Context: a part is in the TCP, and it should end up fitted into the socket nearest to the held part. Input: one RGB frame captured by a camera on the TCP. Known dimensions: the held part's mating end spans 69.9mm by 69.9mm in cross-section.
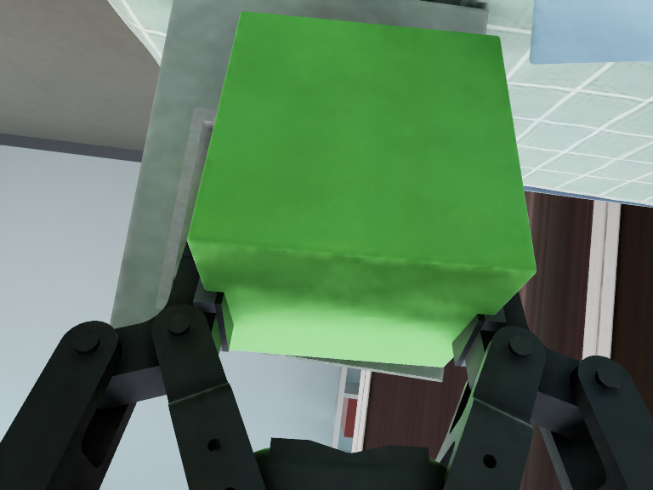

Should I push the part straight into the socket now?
No. Swing the part's back end 4° left and 22° down in the image, pivoting on its leading end. Turn it 4° clockwise, as seen from its back end. Move the part 25 mm left and 17 mm up in the image. Then push it straight in.

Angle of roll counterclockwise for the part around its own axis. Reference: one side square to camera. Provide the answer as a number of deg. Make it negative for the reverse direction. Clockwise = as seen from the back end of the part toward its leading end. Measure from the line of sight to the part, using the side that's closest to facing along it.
7

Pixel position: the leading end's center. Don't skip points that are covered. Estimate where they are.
[341, 262]

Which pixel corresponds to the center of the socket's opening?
[276, 220]

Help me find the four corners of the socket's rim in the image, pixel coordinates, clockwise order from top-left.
[202, 119], [380, 145], [353, 326], [169, 297]

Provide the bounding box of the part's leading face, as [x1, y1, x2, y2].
[225, 171, 444, 369]

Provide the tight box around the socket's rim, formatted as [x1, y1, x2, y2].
[169, 119, 380, 326]

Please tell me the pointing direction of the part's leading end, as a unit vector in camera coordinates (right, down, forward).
[-0.06, 0.47, 0.88]

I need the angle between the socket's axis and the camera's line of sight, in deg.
11°

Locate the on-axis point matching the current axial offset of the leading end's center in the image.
[270, 213]

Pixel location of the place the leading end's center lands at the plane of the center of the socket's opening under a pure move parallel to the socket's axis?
[340, 265]
